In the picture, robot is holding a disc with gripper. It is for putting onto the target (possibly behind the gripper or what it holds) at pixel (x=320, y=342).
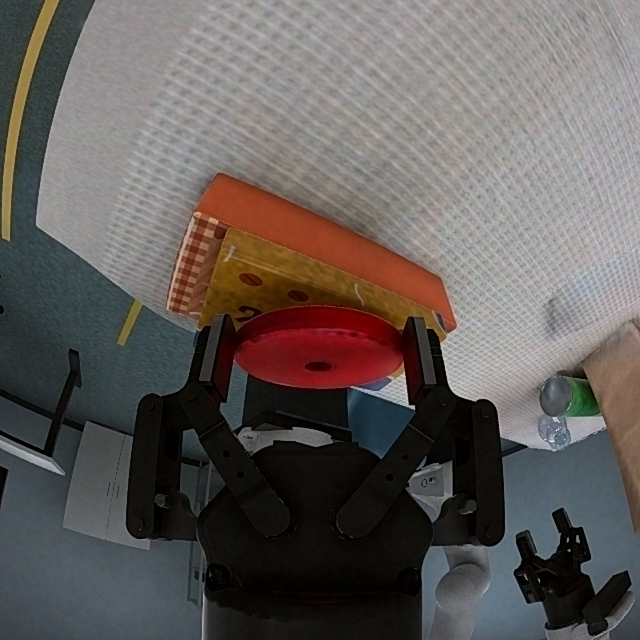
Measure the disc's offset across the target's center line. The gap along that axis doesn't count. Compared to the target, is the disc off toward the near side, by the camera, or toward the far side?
Toward the near side, 18.2 mm.

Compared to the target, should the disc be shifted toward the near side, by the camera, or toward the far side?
Toward the far side, 18.2 mm.

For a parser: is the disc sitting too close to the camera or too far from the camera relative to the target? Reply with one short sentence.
It is too close to the camera.

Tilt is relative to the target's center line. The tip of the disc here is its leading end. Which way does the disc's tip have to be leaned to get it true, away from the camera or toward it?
Away

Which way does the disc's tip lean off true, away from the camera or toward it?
Toward
